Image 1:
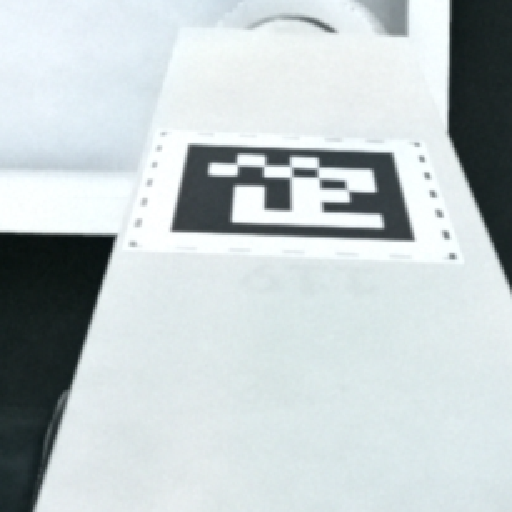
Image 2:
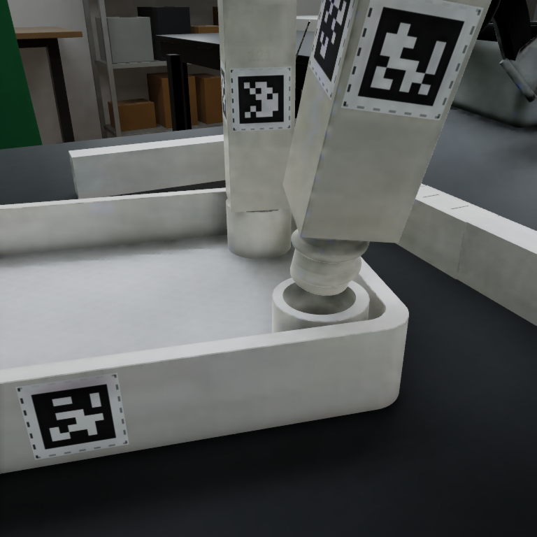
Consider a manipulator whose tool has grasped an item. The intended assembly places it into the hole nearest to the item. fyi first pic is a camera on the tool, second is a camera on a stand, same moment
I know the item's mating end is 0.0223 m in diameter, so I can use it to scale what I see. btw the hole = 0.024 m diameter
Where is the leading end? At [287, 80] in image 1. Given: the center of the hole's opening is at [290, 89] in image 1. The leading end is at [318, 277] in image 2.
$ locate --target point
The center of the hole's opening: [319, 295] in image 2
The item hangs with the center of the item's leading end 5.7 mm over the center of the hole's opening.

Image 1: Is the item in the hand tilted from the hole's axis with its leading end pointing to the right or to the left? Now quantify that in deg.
Left, 8°

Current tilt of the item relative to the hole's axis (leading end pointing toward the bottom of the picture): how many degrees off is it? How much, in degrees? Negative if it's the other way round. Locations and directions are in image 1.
-13

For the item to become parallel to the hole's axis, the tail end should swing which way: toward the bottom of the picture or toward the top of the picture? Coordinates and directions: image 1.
Up

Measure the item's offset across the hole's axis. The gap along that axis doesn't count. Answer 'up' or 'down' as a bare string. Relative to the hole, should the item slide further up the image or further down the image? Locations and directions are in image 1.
down

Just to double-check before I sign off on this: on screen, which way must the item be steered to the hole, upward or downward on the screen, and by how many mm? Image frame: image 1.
Downward, 2.0 mm

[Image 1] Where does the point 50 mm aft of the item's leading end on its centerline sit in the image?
[291, 212]

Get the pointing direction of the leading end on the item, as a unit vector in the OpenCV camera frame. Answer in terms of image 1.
[-0.01, -0.37, 0.93]

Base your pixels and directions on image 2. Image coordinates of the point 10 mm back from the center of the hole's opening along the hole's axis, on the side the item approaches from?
[320, 268]

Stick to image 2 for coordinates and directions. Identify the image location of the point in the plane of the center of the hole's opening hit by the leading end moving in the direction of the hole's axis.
[318, 292]

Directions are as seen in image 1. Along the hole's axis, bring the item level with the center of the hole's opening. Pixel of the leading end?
[292, 76]
